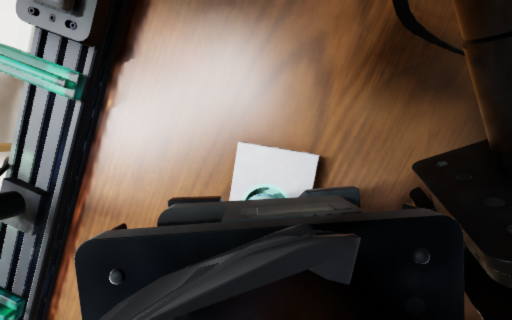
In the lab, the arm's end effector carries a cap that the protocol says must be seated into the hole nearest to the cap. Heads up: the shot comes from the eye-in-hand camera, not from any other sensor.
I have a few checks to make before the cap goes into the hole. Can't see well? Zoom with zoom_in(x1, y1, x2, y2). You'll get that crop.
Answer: zoom_in(210, 160, 310, 260)
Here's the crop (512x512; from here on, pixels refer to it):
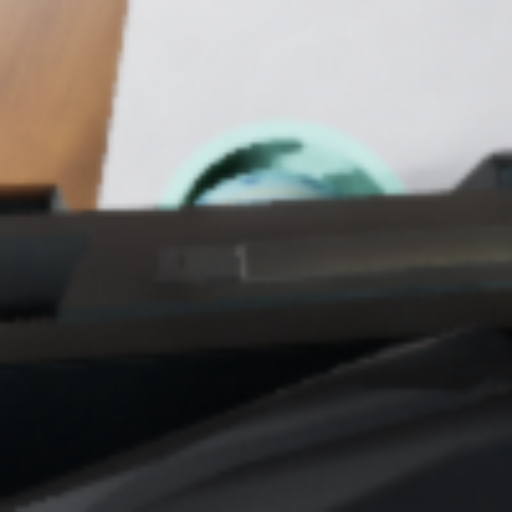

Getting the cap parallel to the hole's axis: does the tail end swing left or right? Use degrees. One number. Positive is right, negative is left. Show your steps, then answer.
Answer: Leading end at (275, 276)
10 mm back along its center line: (276, 301)
If it were straight, that would be at (269, 301)
The difference has a component of 7.2 px right
At about 6.95 px/mm, that's 7.2 / 6.95 = 1.0 mm
Its tail end leans asin(1.0 / 10) = 6° that way, so its leading end points left
Final answer: -6

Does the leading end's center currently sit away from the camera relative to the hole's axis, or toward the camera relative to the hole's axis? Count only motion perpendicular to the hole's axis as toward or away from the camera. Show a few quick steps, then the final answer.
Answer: Leading end at (275, 276), hole at (286, 254)
Gap along the axis ≈ 4.1 mm
Pushed straight in, it lands at (277, 266)
Its miss has a component of 13.6 px away from the camera
Scale that way ≈ 6.1 px/mm
Offset = 13.6 / 6.1 = 2.2 mm
Final answer: away
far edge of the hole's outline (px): (262, 364)
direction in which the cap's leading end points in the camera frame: [0.01, -0.10, 1.00]
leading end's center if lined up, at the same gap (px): (284, 264)
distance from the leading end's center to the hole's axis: 2.4 mm
